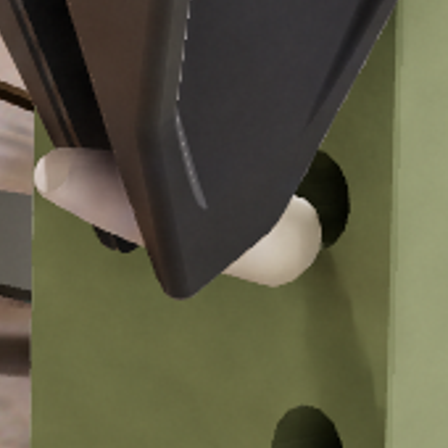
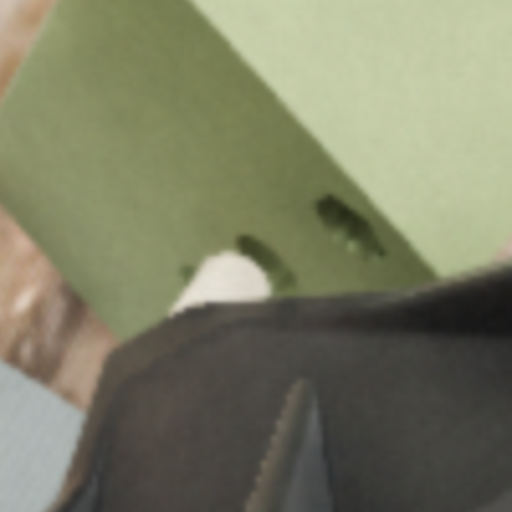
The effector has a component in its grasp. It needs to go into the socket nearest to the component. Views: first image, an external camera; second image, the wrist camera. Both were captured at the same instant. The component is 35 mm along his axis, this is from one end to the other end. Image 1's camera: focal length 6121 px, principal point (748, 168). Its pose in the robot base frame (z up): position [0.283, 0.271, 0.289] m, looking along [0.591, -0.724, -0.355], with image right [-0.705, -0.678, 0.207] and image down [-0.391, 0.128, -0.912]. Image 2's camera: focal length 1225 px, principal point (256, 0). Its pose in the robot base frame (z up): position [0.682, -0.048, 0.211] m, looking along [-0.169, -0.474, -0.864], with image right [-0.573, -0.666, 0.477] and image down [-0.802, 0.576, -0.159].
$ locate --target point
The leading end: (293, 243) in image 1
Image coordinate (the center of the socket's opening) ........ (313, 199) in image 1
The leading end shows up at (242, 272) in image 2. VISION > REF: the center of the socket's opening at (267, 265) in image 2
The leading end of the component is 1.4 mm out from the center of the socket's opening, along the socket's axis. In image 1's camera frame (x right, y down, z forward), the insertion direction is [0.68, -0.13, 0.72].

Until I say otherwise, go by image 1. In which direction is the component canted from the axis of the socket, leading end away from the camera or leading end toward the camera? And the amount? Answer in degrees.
13° away
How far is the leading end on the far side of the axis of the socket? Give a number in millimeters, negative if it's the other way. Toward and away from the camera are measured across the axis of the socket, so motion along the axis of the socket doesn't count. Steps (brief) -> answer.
Image 1: leading end at (293, 243), socket at (313, 199)
Image 2: leading end at (242, 272), socket at (267, 265)
Let g be the gap along the axis, d the offset away from image 1's camera, and s the offset downward in image 1
s ≈ 3.5 mm
In image 1 it looks 2.5 mm out along the axis: 0.74 g + 0.67 d = 2.5
In image 2 it looks -1.5 mm across the axis (right is positive): -0.99 d + 0.16 s = -1.5
Solving: g = 1.5 mm, d = 2.1 mm
=> 2.1
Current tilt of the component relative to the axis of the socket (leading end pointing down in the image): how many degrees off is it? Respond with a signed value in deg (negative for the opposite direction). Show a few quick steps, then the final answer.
Leading end at (293, 243)
30 mm back along its center line: (84, 179)
If it were straight, that would be at (37, 291)
The difference has a component of 101.9 px up in the image
At about 11.69 px/mm, that's 101.9 / 11.69 = 8.7 mm
Its rear end leans asin(8.7 / 30) = 17° that way, so its leading end points down in the image
=> 17
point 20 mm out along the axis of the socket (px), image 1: (145, 230)
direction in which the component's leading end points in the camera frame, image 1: [0.53, 0.19, 0.82]
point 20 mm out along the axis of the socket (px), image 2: (144, 392)
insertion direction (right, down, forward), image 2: [0.67, -0.58, 0.47]
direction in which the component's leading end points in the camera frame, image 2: [0.43, -0.51, 0.75]
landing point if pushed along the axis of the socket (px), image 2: (250, 264)
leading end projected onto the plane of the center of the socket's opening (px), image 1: (304, 241)
